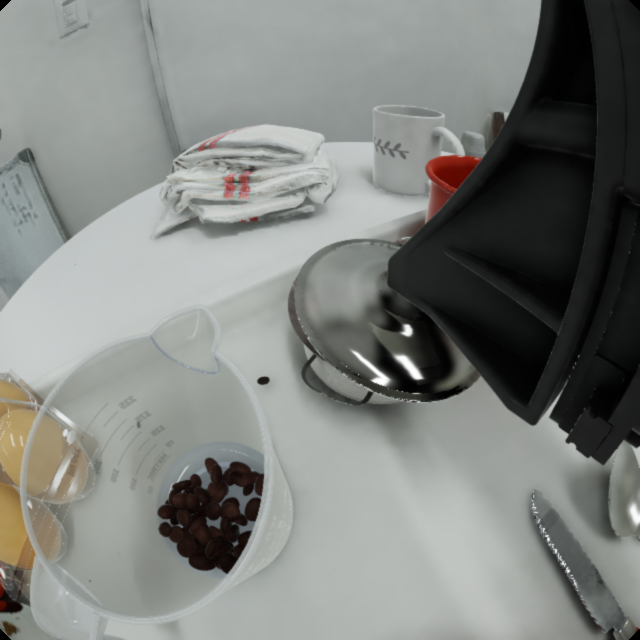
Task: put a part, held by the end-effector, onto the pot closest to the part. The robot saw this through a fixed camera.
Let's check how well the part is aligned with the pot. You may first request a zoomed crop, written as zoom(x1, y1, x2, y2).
zoom(150, 190, 520, 560)
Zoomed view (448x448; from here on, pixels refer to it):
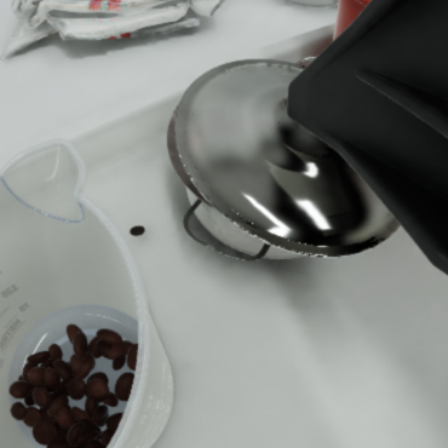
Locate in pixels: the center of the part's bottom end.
(303, 139)
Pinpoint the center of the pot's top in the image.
(282, 128)
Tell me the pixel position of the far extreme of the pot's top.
(292, 64)
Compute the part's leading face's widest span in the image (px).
253 px
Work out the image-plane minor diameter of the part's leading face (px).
176 px
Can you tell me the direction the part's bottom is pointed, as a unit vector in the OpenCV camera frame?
[-0.17, 0.63, 0.76]
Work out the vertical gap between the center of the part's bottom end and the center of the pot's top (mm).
15.2 mm
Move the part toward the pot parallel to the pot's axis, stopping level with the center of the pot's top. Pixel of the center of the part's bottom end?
(298, 166)
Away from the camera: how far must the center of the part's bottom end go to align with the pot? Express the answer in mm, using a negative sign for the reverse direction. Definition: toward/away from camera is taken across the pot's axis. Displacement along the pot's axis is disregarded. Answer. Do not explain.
20.3
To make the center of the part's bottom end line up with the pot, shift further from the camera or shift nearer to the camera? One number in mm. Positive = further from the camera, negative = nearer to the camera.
20.3
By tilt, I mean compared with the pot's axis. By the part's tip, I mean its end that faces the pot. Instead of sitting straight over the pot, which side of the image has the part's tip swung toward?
Left
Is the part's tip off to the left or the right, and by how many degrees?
The left, 13.7°
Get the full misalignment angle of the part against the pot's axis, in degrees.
13.7 degrees
